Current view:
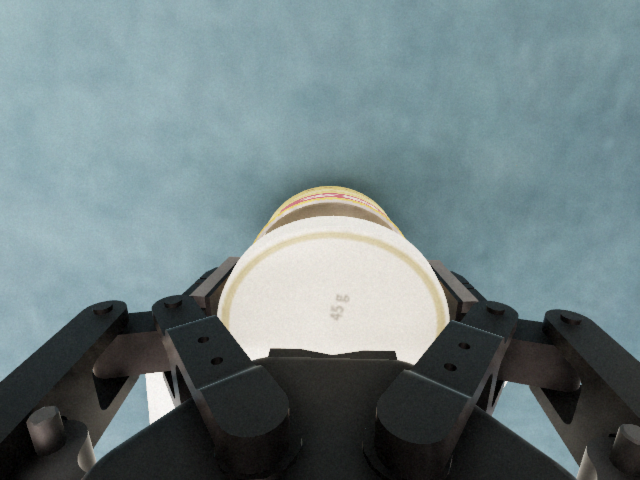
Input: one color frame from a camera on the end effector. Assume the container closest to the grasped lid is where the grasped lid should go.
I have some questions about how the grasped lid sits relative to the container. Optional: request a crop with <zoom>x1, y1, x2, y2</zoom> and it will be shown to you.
<zoom>160, 120, 500, 460</zoom>
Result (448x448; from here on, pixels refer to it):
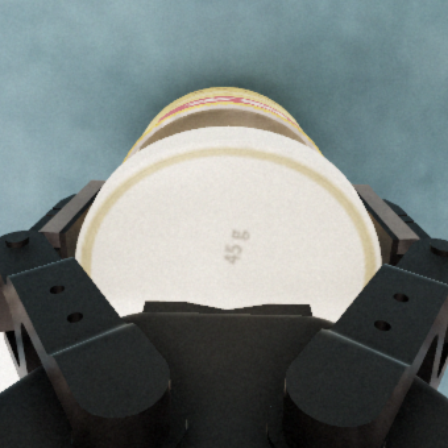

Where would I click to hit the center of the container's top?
(224, 214)

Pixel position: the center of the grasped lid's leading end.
(226, 259)

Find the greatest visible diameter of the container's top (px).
226 px

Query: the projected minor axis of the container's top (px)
206 px

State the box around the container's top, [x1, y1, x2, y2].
[111, 103, 337, 311]

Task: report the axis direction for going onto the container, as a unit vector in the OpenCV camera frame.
[0.02, -0.29, 0.96]

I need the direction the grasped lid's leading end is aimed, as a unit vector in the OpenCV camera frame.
[0.03, -0.41, 0.91]

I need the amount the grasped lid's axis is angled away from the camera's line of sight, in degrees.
36°

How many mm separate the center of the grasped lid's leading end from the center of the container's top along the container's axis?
27.9 mm

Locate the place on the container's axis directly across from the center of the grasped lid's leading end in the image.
(225, 256)

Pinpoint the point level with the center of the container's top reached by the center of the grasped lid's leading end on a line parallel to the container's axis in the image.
(225, 216)

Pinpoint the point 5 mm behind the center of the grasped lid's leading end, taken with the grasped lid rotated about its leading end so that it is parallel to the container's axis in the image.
(227, 269)

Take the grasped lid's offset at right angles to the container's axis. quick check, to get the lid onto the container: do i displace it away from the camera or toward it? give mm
toward the camera, 0.9 mm

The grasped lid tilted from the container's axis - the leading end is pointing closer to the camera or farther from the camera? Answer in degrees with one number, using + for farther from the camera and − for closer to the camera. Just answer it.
-7

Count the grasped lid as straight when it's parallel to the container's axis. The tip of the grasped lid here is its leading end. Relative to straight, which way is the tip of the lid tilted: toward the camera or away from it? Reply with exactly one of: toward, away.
toward
